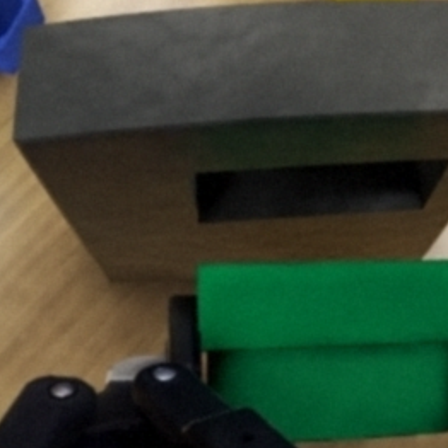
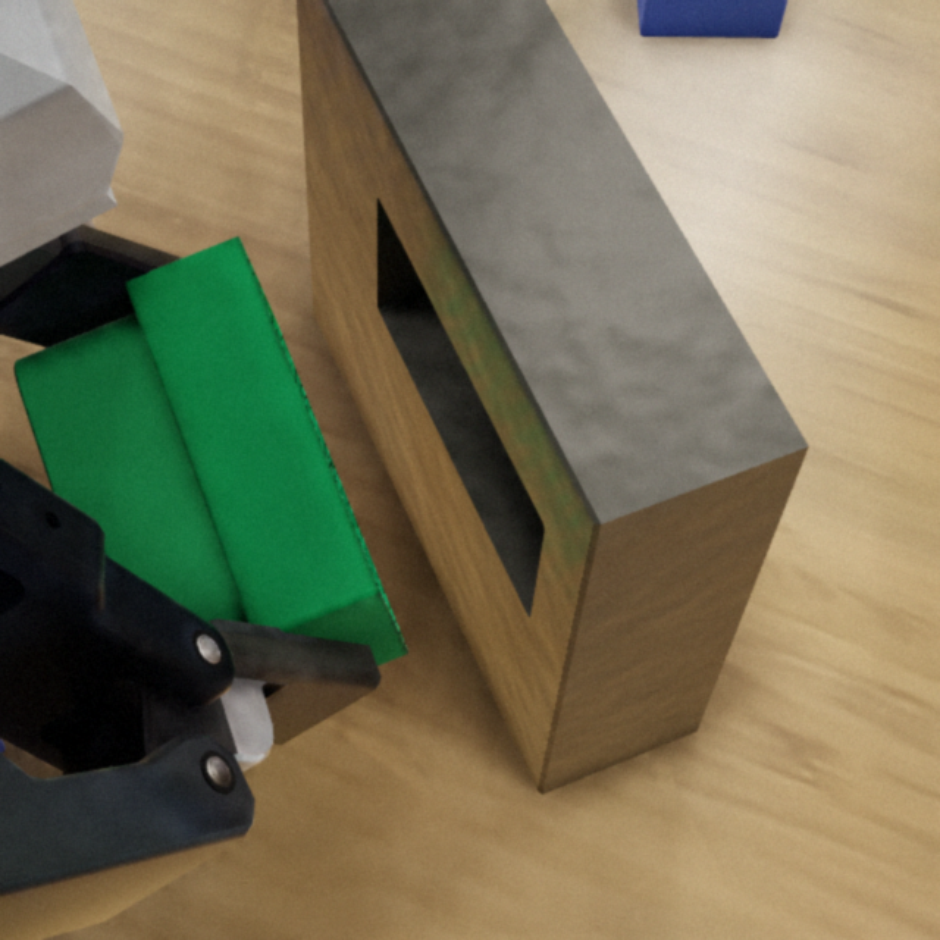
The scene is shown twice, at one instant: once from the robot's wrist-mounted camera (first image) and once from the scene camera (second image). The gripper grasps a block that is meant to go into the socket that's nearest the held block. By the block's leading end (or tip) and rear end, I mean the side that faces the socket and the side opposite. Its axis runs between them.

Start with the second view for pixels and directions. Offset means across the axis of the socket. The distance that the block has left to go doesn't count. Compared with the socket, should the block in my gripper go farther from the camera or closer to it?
It should go farther from the camera.
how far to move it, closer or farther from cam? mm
farther, 1.6 mm
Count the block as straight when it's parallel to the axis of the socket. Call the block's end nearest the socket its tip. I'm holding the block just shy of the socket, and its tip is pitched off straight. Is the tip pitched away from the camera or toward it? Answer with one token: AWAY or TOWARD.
TOWARD
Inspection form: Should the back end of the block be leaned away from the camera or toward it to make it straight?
The back end should be leaned 10° toward the camera.
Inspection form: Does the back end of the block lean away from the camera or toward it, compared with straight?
The back end leans 10° away from the camera.
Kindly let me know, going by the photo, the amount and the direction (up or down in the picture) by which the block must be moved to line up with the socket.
Down, 1.1 mm
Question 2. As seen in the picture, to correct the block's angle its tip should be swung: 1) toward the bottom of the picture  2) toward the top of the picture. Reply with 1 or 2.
1
